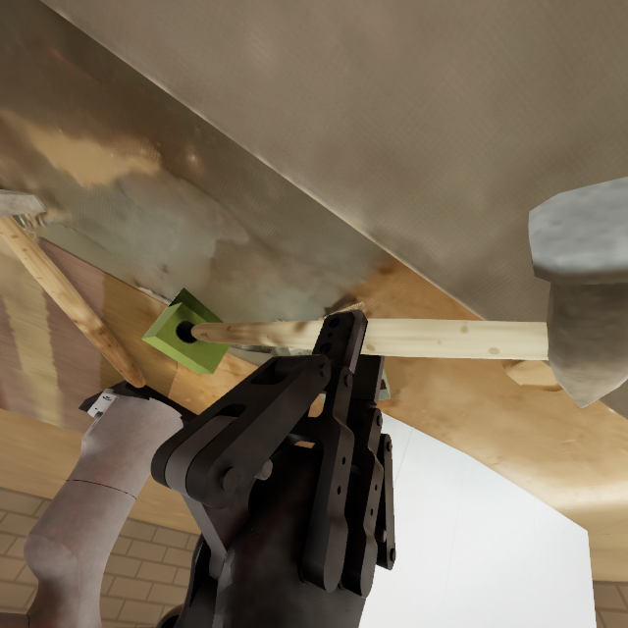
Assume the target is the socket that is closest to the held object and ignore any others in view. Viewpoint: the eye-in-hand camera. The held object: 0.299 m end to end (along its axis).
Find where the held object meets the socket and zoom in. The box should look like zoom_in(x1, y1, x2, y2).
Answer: zoom_in(140, 280, 240, 380)
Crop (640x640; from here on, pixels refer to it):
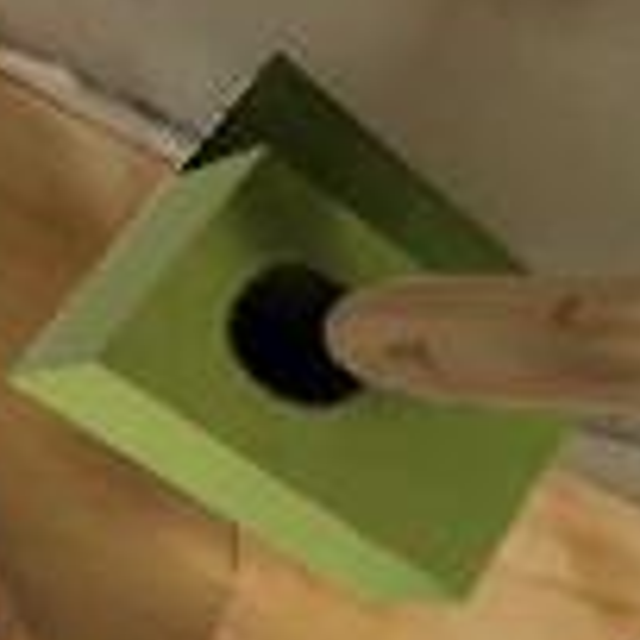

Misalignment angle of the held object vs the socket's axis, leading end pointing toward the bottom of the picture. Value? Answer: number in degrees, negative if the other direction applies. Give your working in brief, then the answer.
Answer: Leading end at [370, 336]
50 mm back along its center line: [542, 340]
If it were straight, that would be at [538, 307]
The difference has a component of 32.8 px toward the bottom of the picture
At about 7.0 px/mm, that's 32.8 / 7.0 = 4.7 mm
Its rear end leans asin(4.7 / 50) = 5° that way, so its leading end points toward the top of the picture
Answer: -5

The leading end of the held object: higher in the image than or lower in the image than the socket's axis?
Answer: Lower

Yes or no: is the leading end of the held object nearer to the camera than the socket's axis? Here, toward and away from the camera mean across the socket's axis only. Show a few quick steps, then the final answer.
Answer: Leading end at [370, 336], socket at [305, 337]
Gap along the axis ≈ 9.5 mm
Pushed straight in, it lands at [343, 341]
Its miss has a component of 36.5 px further from the camera
Scale that way ≈ 6.11 px/mm
Offset = 36.5 / 6.11 = 6.0 mm
Answer: No
